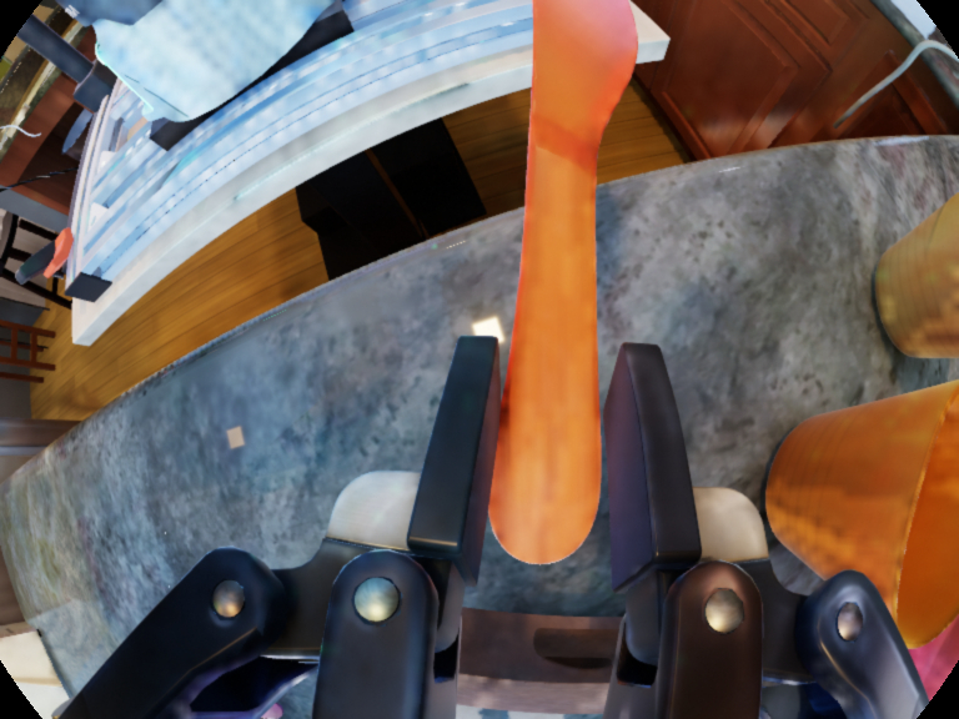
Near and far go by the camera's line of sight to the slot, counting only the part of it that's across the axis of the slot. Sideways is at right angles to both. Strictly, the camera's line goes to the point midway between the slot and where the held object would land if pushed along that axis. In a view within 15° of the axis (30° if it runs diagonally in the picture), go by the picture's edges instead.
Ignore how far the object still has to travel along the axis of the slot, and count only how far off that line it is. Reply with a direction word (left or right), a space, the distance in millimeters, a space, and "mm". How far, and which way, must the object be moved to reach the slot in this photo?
right 20.4 mm
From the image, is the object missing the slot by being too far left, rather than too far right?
Yes
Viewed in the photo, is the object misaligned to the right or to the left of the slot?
Left
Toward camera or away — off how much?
3.7 mm away from the camera.
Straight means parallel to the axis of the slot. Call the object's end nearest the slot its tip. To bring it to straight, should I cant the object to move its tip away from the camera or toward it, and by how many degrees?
Tip away from the camera, 13°
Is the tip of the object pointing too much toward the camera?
Yes
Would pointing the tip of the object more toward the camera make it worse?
Yes
